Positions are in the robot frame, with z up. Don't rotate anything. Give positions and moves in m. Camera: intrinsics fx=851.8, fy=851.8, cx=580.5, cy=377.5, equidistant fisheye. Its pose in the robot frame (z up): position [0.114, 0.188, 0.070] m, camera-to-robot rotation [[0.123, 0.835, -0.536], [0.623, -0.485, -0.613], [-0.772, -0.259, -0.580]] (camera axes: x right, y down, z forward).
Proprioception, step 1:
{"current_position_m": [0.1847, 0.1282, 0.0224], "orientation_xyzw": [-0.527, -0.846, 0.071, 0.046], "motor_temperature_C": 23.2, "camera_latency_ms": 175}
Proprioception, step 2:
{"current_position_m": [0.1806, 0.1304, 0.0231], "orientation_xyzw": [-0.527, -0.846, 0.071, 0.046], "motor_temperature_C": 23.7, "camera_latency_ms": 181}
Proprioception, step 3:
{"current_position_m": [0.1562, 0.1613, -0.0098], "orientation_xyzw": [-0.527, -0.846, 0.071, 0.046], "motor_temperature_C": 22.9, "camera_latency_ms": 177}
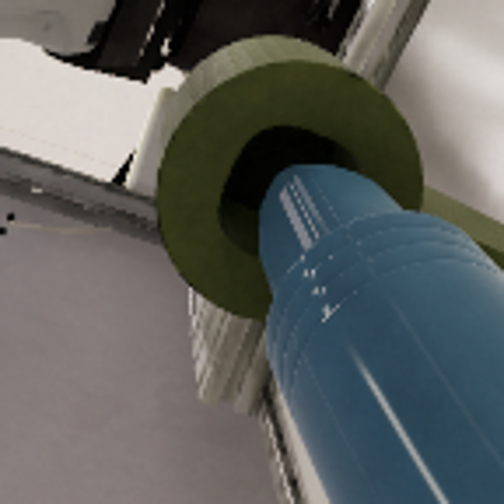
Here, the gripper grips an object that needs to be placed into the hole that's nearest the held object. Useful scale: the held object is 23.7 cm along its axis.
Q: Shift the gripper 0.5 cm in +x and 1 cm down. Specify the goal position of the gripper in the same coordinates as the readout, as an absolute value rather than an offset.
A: [0.1612, 0.1613, -0.0198]
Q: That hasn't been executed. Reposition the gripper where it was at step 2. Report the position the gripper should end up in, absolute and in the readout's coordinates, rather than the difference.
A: [0.1806, 0.1304, 0.0231]
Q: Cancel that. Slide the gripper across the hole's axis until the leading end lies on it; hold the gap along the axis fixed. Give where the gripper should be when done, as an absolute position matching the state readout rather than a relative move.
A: [0.1565, 0.1607, -0.0072]
